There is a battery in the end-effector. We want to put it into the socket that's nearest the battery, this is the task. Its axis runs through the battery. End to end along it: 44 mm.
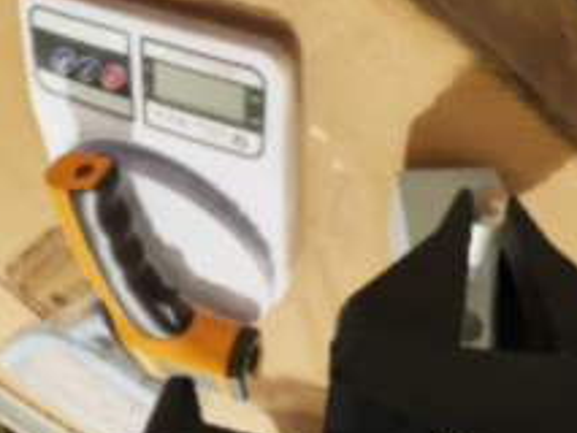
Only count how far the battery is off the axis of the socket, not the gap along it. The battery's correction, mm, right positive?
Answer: 3 mm
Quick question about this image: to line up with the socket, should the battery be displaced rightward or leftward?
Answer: It should be displaced rightward.
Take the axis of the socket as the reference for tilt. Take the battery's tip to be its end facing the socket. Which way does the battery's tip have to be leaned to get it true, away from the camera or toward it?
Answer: Toward
